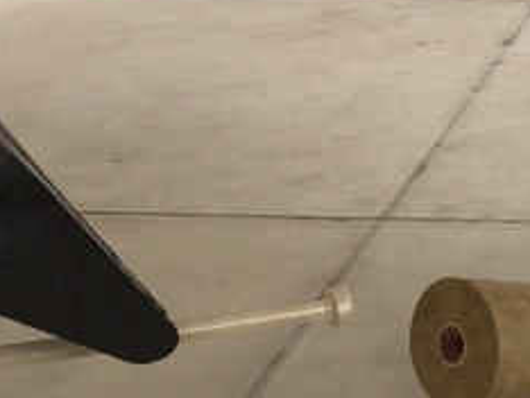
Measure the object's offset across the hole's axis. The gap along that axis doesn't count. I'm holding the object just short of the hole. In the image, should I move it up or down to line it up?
down
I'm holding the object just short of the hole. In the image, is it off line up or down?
up
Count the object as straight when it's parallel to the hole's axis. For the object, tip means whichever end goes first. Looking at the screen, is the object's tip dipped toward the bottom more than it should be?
No
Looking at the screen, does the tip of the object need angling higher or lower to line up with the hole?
Lower
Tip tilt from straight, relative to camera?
13° toward the camera.
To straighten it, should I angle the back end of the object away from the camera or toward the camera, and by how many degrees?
Toward the camera, 13 degrees
